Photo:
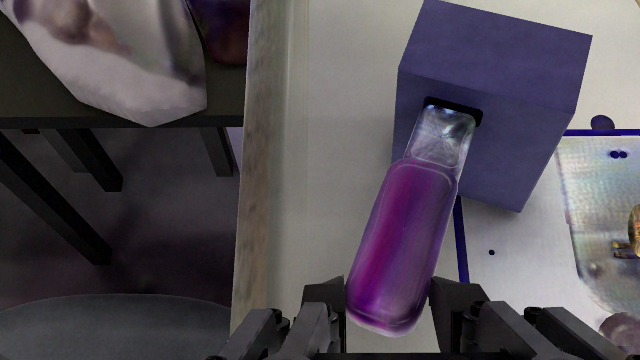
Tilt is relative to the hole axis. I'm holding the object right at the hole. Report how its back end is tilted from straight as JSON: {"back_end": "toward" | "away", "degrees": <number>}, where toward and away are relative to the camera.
{"back_end": "toward", "degrees": 7}

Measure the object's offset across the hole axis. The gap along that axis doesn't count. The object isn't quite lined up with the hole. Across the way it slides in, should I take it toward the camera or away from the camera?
toward

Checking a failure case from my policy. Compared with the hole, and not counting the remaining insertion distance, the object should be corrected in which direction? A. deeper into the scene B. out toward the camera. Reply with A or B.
B

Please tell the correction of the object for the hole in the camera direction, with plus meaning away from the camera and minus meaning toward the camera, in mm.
-1.7 mm

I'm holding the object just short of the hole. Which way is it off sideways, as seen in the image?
Left.
